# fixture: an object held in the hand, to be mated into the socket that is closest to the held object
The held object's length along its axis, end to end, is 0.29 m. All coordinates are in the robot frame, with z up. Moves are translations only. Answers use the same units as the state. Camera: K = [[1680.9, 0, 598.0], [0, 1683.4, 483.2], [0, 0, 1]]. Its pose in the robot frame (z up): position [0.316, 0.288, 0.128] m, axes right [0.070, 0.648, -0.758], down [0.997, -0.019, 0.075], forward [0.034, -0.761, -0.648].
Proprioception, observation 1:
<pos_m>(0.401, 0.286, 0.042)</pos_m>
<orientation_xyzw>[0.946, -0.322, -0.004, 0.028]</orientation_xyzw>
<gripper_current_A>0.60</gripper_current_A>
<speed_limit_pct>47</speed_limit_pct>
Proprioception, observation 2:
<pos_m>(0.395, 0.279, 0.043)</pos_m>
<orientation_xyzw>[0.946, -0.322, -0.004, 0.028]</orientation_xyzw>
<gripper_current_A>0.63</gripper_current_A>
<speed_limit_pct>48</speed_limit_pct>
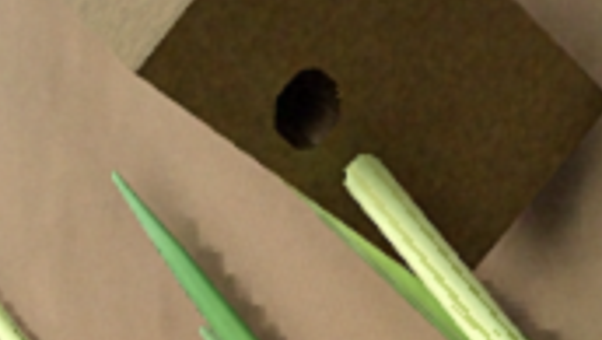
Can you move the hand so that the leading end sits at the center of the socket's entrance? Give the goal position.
(0.390, 0.281, 0.050)
